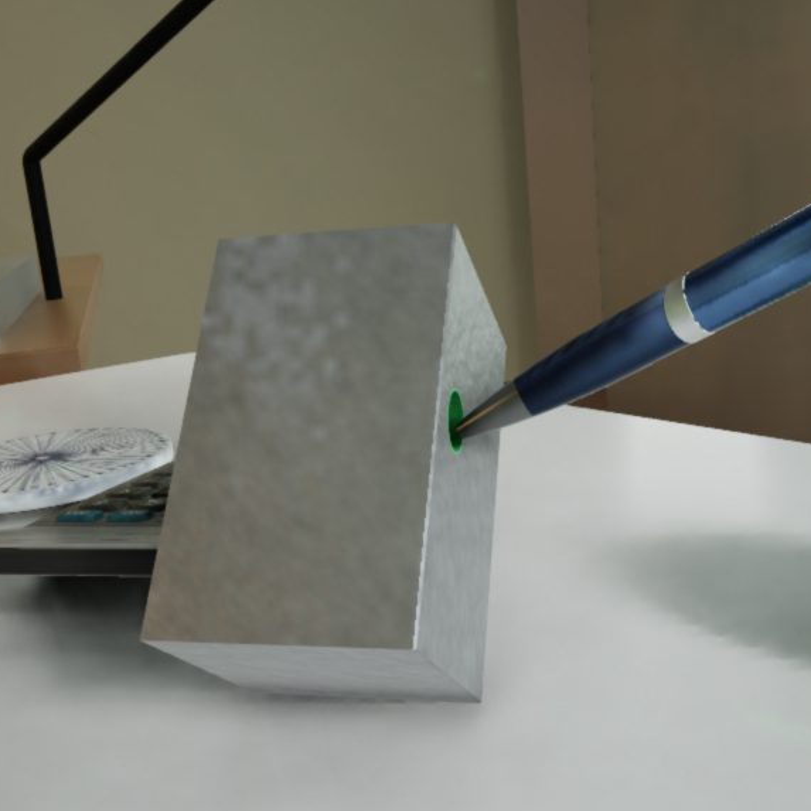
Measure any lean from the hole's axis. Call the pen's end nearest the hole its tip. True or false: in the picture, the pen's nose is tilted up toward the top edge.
False

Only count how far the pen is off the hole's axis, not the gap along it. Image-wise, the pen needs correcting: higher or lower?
Higher

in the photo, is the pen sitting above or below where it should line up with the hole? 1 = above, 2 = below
2

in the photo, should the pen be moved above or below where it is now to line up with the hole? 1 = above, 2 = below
1
